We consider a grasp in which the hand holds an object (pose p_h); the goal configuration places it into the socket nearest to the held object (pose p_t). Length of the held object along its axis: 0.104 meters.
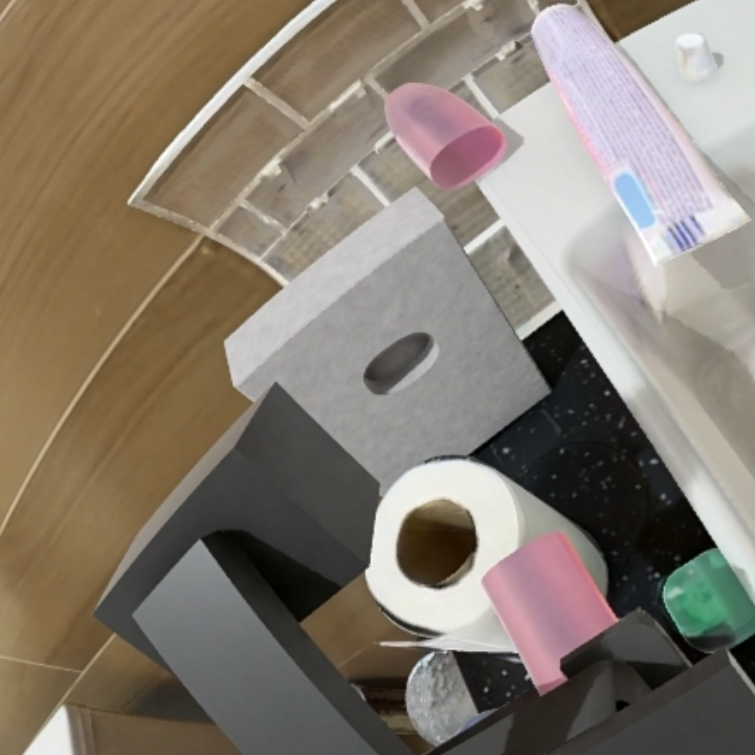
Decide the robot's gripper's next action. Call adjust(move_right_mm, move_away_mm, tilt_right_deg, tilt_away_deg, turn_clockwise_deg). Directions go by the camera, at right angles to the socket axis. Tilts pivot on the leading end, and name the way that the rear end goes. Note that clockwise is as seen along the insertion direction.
adjust(-0.2, 4.9, 4, -1, 0)
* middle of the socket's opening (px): (401, 364)
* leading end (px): (524, 562)
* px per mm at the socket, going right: 2.1
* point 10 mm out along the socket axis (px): (408, 376)
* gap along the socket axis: 124.4 mm
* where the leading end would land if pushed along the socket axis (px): (397, 357)
